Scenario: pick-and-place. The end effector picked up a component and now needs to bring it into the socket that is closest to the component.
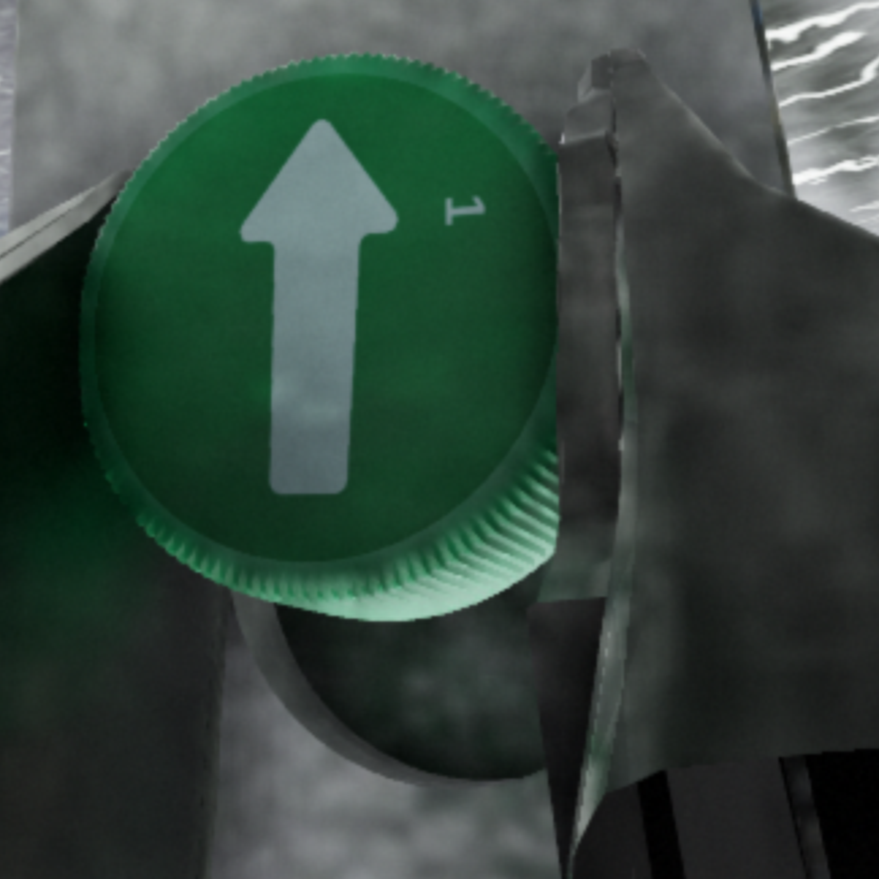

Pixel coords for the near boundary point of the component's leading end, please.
[623, 453]

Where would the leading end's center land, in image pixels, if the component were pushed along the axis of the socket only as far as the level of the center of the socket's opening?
[465, 401]

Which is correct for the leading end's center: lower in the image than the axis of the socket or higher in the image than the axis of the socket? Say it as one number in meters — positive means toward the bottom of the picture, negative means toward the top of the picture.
-0.008

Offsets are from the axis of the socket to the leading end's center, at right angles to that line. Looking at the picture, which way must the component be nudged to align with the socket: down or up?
Down

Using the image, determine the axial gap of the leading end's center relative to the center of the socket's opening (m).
0.017

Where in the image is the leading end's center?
[389, 355]

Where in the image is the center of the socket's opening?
[442, 525]

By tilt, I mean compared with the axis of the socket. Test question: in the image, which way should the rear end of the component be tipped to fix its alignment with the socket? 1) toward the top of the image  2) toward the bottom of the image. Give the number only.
2

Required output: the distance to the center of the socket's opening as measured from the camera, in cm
10.4 cm

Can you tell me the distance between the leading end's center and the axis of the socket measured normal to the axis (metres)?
0.009
